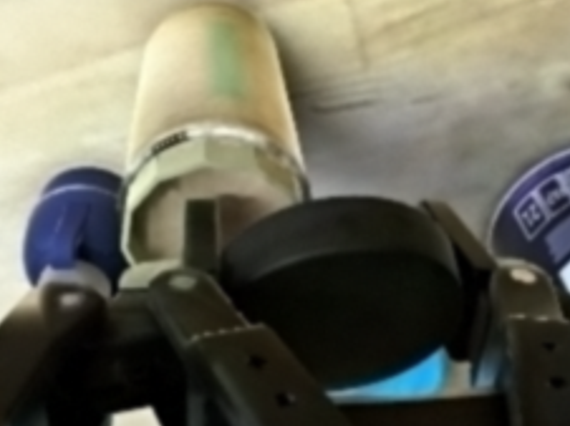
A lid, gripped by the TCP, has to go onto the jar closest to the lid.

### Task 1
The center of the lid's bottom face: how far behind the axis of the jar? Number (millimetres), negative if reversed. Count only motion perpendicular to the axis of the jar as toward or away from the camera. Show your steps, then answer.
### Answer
Leading end at (333, 278), jar at (215, 241)
Gap along the axis ≈ 20.8 mm
Pushed straight on, it lands at (320, 217)
Its miss has a component of 12.3 px toward the viewer
Scale that way ≈ 3.41 px/mm
Offset = 12.3 / 3.41 = 3.6 mm
So: -3.6
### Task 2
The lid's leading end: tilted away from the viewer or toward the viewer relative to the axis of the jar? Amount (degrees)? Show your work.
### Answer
If it were straight, the lid would be seen about 43° from end-on
It's seen about 53° from end-on
Its rear end leans 53 - 43 = 10° away from the viewer, so its leading end points toward the viewer
So: 10 degrees toward
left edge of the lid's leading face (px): (211, 289)
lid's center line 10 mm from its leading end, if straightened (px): (339, 313)
